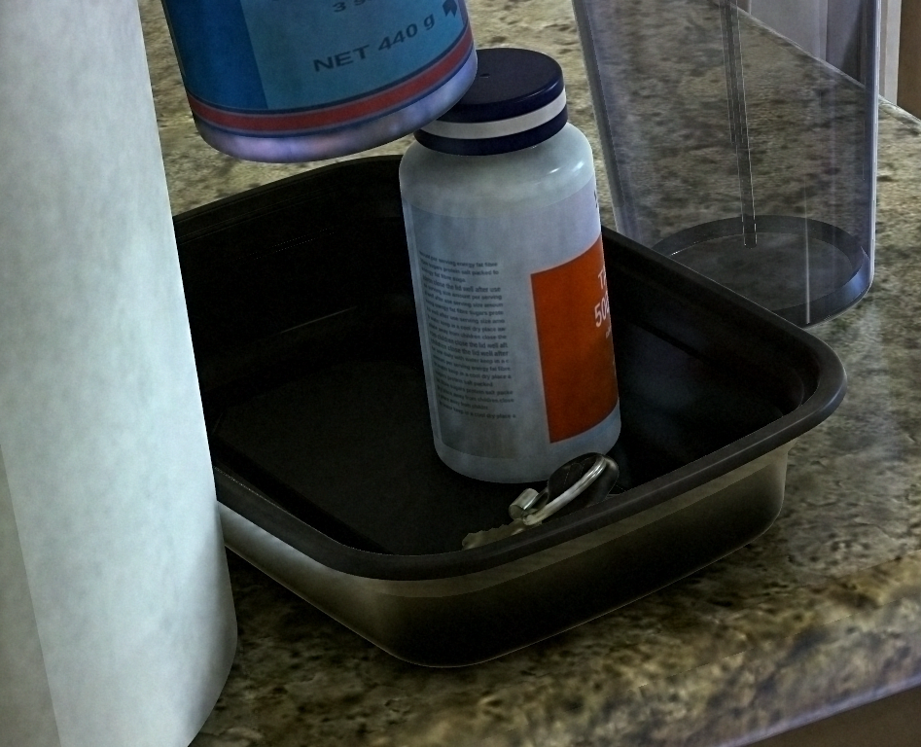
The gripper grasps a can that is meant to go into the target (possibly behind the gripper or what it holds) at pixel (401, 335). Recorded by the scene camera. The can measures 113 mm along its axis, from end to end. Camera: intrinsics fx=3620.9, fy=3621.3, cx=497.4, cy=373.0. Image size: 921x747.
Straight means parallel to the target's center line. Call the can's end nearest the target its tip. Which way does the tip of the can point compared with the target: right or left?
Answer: Right

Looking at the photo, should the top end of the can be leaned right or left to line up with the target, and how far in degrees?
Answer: Right, 5.5°

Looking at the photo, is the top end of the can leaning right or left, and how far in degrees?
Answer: Left, 5.5°

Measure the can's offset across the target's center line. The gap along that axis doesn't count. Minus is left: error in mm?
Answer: -8 mm

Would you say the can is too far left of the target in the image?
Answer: Yes

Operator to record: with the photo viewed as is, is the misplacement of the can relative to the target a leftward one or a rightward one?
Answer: Leftward

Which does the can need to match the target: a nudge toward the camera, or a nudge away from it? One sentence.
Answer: It needs a nudge away from the camera.

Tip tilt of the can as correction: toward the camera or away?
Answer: As correction, the tip should be tilted 2.8° toward the camera.

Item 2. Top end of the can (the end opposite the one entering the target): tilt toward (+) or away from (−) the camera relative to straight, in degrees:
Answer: 2.8°
